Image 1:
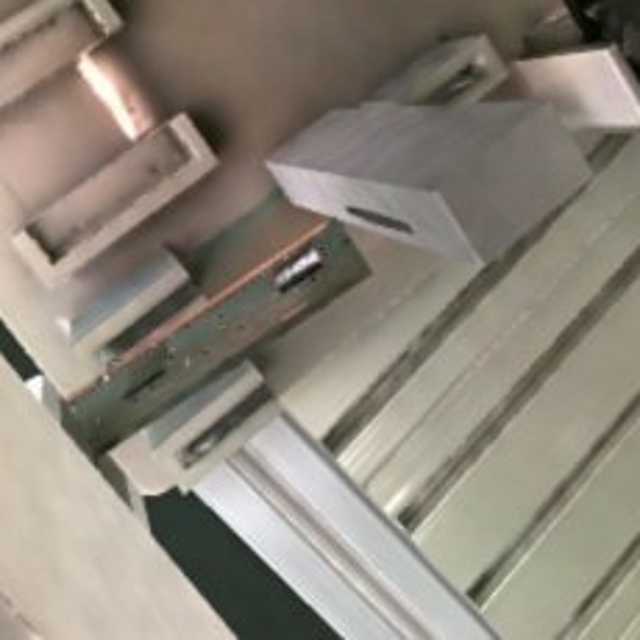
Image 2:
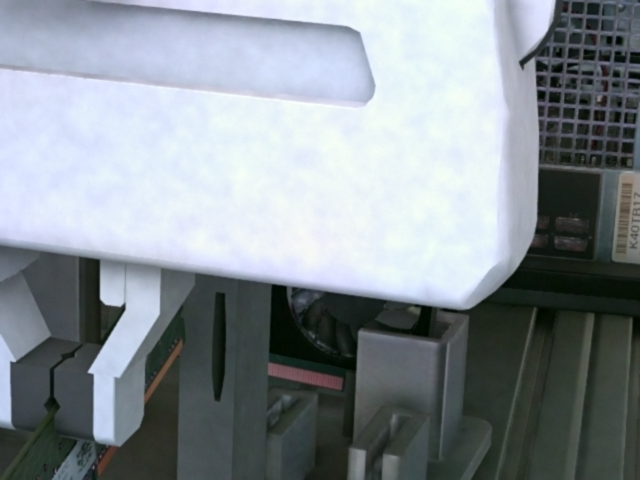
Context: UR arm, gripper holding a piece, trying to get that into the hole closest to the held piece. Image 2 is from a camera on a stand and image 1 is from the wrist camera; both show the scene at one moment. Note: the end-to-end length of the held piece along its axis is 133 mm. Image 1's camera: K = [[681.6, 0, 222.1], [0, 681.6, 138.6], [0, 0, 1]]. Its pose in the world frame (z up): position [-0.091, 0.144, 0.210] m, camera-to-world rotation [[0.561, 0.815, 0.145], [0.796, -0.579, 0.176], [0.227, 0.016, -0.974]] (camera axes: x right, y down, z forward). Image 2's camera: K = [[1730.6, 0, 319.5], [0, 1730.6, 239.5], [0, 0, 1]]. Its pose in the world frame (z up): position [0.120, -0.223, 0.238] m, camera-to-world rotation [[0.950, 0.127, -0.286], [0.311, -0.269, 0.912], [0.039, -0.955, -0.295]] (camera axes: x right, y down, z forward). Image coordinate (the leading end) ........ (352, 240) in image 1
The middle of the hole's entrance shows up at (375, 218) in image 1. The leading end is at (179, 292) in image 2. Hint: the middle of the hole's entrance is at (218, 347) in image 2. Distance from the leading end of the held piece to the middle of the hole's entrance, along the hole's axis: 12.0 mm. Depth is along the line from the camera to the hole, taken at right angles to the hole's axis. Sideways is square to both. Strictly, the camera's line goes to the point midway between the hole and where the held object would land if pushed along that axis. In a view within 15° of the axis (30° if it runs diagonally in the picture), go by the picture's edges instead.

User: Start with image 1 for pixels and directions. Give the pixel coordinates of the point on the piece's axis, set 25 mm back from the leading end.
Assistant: (244, 313)
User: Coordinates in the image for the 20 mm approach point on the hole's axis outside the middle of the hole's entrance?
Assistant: (305, 274)
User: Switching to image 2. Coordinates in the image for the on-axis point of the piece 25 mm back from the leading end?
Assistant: (143, 344)
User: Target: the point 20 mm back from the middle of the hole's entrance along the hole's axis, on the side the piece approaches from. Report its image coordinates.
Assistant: (190, 372)
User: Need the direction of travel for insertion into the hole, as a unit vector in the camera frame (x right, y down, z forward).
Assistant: [0.31, -0.27, 0.91]
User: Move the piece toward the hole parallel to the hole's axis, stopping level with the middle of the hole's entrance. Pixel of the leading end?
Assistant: (197, 279)
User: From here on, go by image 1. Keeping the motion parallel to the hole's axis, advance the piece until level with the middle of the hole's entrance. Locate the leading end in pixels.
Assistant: (399, 202)
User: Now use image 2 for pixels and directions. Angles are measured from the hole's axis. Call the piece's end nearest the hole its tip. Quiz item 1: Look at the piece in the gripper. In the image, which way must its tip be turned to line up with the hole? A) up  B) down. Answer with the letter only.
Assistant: B
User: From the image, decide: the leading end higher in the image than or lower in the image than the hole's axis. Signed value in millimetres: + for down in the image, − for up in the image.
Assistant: -18.8
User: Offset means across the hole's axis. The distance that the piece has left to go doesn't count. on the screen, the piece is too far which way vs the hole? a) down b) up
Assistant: b
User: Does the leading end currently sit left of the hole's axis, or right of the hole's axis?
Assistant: Left
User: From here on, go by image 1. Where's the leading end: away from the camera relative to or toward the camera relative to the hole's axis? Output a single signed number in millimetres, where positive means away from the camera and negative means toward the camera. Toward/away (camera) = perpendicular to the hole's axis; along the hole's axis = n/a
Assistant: -19.7
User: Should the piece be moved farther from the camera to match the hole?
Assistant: Yes
